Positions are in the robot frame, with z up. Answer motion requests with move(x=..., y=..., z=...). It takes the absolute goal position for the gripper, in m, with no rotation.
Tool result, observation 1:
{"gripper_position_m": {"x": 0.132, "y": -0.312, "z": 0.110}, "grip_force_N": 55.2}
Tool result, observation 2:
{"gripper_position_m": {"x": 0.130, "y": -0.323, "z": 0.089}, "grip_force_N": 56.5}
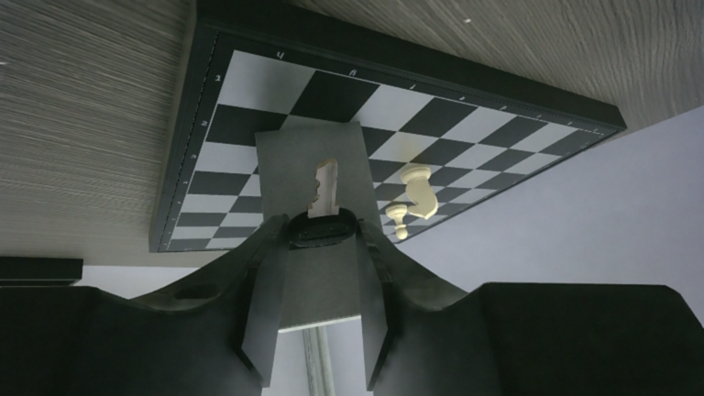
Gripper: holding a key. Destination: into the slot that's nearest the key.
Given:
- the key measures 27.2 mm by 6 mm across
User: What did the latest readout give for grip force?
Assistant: 56.5 N
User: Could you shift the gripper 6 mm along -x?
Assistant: move(x=0.124, y=-0.323, z=0.089)
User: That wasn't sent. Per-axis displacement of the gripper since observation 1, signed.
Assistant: {"x": -0.002, "y": -0.011, "z": -0.021}
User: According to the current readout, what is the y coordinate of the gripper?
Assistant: -0.323 m
